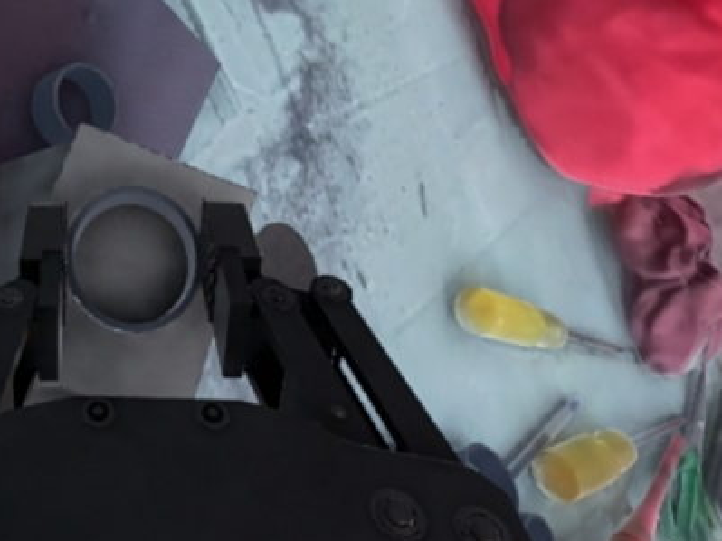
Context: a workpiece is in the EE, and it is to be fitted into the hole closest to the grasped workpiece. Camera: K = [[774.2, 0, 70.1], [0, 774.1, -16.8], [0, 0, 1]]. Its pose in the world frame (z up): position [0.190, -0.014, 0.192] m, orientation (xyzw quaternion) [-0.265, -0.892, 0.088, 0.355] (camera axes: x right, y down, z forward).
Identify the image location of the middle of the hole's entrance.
(127, 254)
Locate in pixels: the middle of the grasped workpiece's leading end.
(130, 262)
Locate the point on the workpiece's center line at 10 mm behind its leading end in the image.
(133, 258)
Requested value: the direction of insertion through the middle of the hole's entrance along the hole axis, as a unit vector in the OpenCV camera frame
[0.02, 0.42, 0.91]
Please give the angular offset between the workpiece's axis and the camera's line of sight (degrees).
6 degrees
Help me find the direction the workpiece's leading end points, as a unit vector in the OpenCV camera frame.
[0.03, 0.42, 0.91]
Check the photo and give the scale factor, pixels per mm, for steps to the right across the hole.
4.1
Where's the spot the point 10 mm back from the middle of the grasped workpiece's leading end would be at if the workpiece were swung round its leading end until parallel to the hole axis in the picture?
(133, 258)
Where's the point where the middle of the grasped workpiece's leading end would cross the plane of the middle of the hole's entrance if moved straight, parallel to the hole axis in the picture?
(128, 267)
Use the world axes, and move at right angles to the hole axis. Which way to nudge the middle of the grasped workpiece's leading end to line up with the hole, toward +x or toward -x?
-x
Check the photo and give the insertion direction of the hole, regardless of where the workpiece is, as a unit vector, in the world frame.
[-0.46, 0.40, -0.80]
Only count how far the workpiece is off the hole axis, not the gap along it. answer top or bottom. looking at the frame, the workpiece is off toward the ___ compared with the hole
bottom
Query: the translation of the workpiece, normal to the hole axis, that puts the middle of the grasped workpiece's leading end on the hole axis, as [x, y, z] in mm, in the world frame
[-1.8, -2.3, -0.1]
